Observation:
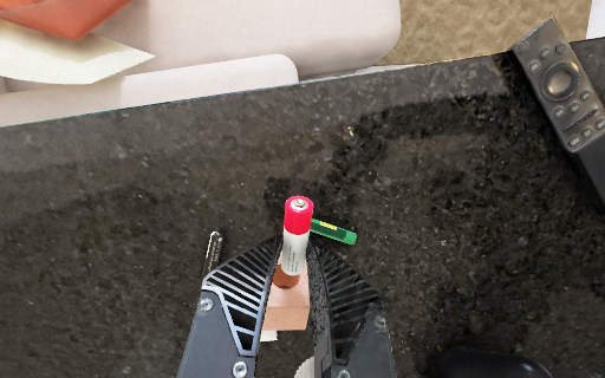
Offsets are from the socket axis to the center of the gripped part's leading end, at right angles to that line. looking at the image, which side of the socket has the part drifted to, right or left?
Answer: right
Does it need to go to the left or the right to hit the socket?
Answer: left
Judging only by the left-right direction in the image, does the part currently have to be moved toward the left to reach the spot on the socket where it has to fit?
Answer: Yes
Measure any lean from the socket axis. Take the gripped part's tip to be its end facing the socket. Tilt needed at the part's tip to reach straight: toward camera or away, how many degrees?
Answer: Away, 4°
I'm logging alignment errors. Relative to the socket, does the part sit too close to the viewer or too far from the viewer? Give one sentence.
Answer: It sits too close to the viewer.
